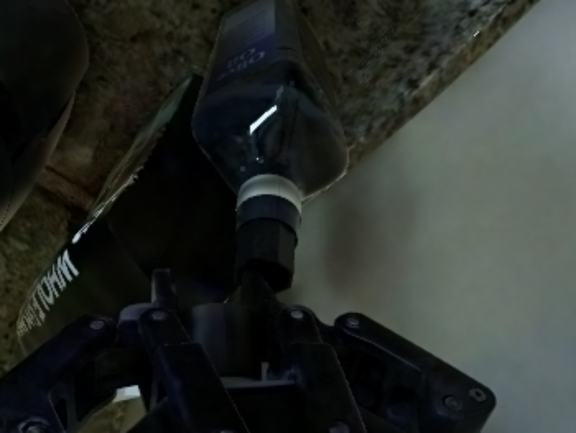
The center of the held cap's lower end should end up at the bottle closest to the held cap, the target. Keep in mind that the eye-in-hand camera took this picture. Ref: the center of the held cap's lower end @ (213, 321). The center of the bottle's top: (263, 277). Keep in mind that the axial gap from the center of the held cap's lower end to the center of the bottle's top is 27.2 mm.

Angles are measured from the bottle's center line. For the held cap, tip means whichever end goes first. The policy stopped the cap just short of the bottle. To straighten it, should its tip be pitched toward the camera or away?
Its tip should be pitched away from the camera.
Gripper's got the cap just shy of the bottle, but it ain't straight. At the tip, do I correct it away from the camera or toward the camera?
Away
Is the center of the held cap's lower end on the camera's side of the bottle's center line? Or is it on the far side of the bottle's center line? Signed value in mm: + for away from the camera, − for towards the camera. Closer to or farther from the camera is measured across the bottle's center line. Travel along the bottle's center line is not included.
-5.2
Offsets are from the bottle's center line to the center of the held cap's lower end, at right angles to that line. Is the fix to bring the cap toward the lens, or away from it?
Away from the lens, 5.2 mm.
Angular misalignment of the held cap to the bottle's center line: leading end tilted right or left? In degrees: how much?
left, 12.8°
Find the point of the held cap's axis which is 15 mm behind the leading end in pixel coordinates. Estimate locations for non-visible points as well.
(216, 359)
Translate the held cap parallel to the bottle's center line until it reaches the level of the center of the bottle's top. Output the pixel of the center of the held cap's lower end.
(224, 265)
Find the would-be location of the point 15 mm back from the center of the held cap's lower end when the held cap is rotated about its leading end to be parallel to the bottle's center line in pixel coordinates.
(206, 357)
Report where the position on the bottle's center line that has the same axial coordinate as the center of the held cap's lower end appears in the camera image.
(257, 334)
